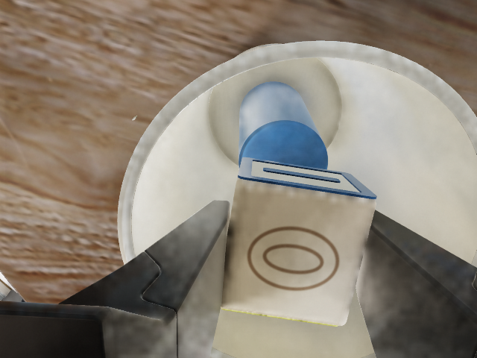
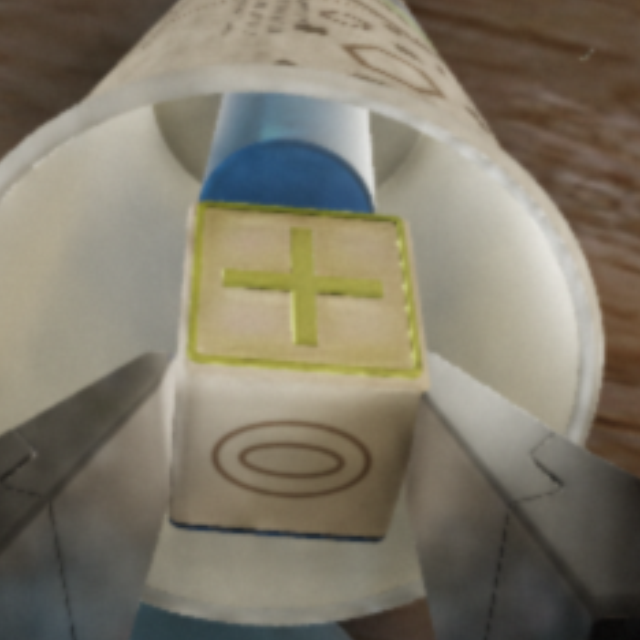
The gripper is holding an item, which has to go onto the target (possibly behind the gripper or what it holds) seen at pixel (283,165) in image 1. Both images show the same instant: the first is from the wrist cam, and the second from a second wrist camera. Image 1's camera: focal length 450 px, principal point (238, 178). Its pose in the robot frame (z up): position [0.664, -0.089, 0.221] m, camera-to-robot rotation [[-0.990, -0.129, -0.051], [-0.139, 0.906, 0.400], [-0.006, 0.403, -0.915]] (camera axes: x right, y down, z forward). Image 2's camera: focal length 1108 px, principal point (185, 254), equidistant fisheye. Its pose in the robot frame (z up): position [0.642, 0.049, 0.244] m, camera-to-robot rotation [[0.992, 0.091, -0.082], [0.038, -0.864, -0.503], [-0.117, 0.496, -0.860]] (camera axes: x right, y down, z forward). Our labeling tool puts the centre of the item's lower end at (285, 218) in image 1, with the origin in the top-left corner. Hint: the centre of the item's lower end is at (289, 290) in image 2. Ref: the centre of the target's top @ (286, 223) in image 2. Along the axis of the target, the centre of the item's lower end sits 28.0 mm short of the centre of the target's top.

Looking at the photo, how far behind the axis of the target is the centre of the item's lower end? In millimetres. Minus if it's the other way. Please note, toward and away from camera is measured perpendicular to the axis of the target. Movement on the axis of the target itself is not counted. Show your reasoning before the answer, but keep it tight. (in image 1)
Image 1: leading end at (285, 218), target at (283, 165)
Image 2: leading end at (289, 290), target at (286, 223)
Let g be the gap along the axis, d the offset away from image 1's camera, and s the offset to the right in image 1
s ≈ -2.6 mm
In image 1 it looks 14.4 mm out along the axis: 0.38 g + 0.92 d + 0.02 s = 14.4
In image 2 it looks 9.2 mm out along the axis: 0.47 g - 0.83 d + 0.3 s = 9.2
Solving: g = 28.3 mm, d = 4.0 mm
So: 4.0
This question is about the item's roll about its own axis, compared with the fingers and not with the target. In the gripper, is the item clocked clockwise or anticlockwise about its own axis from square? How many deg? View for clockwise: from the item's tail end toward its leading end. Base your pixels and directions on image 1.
Clockwise, 7°
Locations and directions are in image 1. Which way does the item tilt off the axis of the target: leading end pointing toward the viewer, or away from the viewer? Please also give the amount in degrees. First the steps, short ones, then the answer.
Leading end at (285, 218)
20 mm back along its center line: (292, 246)
If it were straight, that would be at (292, 259)
The difference has a component of 12.2 px toward the viewer
At about 3.64 px/mm, that's 12.2 / 3.64 = 3.4 mm
Its tail end leans asin(3.4 / 20) = 10° that way, so its leading end points away from the viewer
So: Away, 10°
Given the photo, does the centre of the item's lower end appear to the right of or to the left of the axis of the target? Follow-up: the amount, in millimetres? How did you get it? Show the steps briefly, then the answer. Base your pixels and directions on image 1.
Leading end at (285, 218), target at (283, 165)
Gap along the axis ≈ 28.0 mm
Pushed straight on, it lands at (277, 177)
Its miss has a component of 8.0 px to the left
Scale that way ≈ 3.05 px/mm
Offset = 8.0 / 3.05 = 2.6 mm
So: Left, 2.6 mm
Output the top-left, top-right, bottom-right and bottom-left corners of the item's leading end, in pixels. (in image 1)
(242, 154), (349, 172), (325, 277), (223, 261)
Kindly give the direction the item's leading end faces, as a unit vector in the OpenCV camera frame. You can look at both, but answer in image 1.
[0.02, -0.24, 0.97]
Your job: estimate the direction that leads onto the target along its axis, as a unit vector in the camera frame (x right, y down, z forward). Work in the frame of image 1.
[0.01, -0.40, 0.92]
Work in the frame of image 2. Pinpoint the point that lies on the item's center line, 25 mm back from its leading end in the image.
(285, 424)
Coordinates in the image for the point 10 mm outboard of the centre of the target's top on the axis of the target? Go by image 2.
(284, 254)
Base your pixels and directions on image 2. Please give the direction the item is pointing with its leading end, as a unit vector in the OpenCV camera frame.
[0.08, -0.63, 0.77]
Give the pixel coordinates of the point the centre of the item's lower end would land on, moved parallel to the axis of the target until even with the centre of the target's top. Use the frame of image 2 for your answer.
(295, 199)
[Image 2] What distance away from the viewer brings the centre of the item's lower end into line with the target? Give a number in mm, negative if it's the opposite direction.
4.6
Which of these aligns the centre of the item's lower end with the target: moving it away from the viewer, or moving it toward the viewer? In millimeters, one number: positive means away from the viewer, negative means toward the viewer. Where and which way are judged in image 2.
4.6
